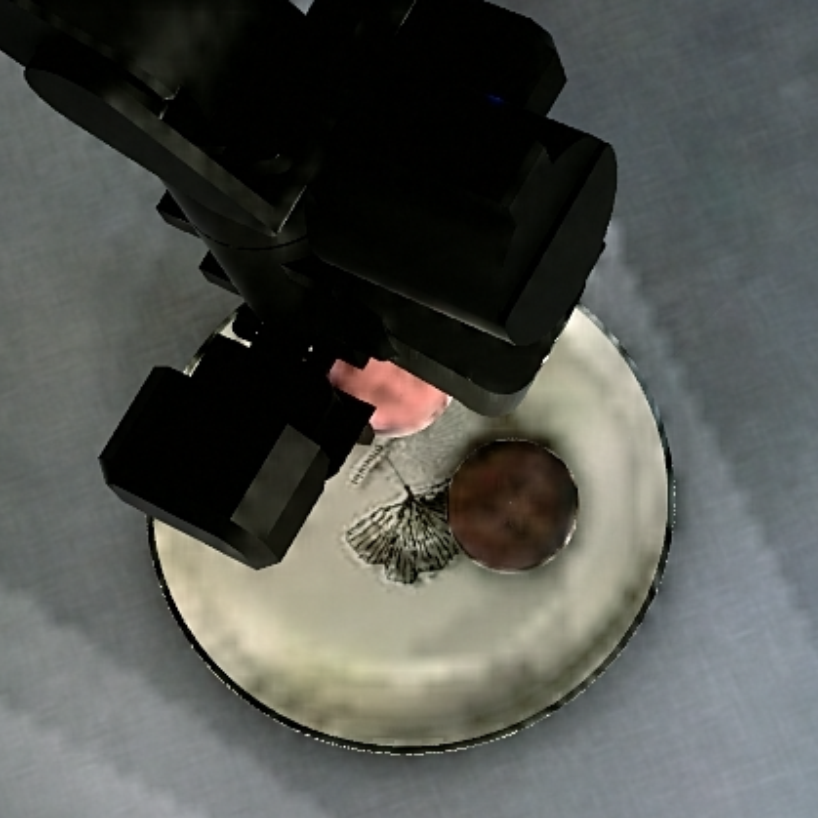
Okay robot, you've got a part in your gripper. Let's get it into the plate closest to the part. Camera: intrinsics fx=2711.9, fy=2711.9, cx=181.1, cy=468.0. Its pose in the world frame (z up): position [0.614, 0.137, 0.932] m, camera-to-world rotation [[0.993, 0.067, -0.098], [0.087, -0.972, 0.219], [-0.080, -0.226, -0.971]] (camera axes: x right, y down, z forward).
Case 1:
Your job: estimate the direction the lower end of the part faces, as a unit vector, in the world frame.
[0.06, -0.03, -1.00]

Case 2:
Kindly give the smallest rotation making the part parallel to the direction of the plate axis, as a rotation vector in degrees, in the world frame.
[2, 3, 0]

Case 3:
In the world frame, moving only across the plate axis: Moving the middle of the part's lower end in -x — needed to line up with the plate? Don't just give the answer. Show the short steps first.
Move right ≈ 5.2 mm, along [1.00, 0.09, 0.00]
Move down in the image ≈ 36.7 mm, along [0.09, -1.00, 0.00]
x: 5.2 × 1.0 + 36.7 × 0.09 = 8.5 mm
Answer: No

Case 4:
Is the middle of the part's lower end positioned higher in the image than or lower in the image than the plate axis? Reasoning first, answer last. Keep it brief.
Lower end at (390, 373), plate at (407, 494)
Gap along the axis ≈ 21.1 mm
Pushed straight in, it lands at (390, 389)
Its miss has a component of 104.7 px up in the image
Scale that way ≈ 2.85 px/mm
Offset = 104.7 / 2.85 = 36.7 mm
Answer: Higher

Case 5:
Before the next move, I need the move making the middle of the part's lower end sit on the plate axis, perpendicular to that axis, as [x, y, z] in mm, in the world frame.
[8.4, -36.1, 0.0]

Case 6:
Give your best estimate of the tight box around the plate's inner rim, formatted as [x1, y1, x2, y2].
[153, 251, 665, 743]

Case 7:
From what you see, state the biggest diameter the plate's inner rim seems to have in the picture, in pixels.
513 px

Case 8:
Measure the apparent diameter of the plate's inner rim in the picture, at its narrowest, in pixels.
490 px

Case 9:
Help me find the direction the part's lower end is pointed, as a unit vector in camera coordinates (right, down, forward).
[0.13, 0.26, 0.96]

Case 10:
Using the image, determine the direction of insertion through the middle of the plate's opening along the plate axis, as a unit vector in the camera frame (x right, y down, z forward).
[0.08, 0.23, 0.97]

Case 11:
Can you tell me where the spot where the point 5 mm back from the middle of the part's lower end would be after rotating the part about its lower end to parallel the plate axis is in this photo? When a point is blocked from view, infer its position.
(389, 369)
